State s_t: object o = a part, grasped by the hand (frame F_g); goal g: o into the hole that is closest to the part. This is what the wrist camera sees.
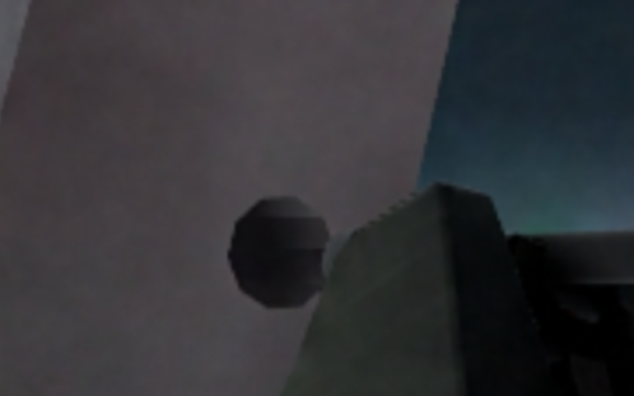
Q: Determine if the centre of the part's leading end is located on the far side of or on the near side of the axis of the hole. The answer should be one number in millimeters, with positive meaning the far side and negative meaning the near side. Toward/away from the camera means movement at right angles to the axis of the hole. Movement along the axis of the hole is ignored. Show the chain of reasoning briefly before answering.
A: Leading end at (351, 263), hole at (281, 252)
Gap along the axis ≈ 18.5 mm
Pushed straight in, it lands at (225, 260)
Its miss has a component of 55.6 px to the near side
Scale that way ≈ 14.2 px/mm
Offset = 55.6 / 14.2 = 3.9 mm
So: -3.9

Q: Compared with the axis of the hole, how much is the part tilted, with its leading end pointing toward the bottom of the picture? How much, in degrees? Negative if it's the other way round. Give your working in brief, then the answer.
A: Leading end at (351, 263)
20 mm back along its center line: (528, 259)
If it were straight, that would be at (527, 267)
The difference has a component of 8.6 px toward the top of the picture
At about 20.26 px/mm, that's 8.6 / 20.26 = 0.4 mm
Its tail end leans asin(0.4 / 20) = 1° that way, so its leading end points toward the bottom of the picture
So: 1

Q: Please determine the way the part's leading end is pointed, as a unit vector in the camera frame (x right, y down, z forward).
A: [-0.46, 0.11, 0.88]

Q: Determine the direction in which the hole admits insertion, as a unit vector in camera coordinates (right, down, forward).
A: [-0.46, 0.09, 0.89]

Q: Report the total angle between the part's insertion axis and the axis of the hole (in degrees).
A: 1°

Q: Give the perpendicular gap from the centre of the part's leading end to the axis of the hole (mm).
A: 4.0 mm
